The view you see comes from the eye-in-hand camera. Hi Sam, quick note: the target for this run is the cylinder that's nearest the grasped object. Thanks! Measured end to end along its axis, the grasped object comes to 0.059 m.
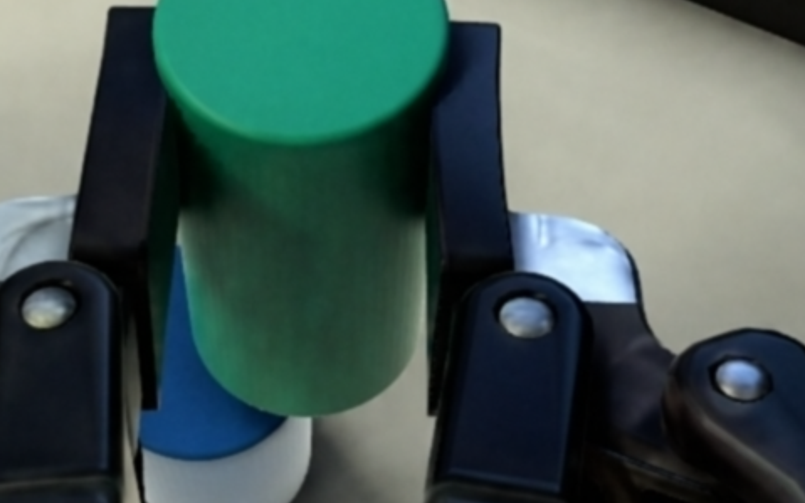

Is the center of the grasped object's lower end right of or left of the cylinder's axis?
right
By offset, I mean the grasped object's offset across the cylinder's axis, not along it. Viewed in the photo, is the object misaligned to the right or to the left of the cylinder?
Right
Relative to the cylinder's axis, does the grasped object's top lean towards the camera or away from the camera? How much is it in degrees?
13 deg away
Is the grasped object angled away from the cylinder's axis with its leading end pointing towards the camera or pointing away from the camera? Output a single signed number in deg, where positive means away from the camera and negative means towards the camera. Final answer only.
-13
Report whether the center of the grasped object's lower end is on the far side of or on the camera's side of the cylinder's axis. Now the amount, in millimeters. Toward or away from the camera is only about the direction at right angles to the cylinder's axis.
0.6 mm to the far side
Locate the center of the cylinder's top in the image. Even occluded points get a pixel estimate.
(198, 347)
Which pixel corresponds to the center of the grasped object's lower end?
(307, 316)
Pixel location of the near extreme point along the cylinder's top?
(211, 459)
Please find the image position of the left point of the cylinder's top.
(84, 362)
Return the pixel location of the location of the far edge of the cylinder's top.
(186, 240)
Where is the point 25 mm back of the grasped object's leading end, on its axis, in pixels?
(304, 209)
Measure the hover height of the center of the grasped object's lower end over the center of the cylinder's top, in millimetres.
5.9
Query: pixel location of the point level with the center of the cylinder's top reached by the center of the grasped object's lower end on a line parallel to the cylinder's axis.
(307, 329)
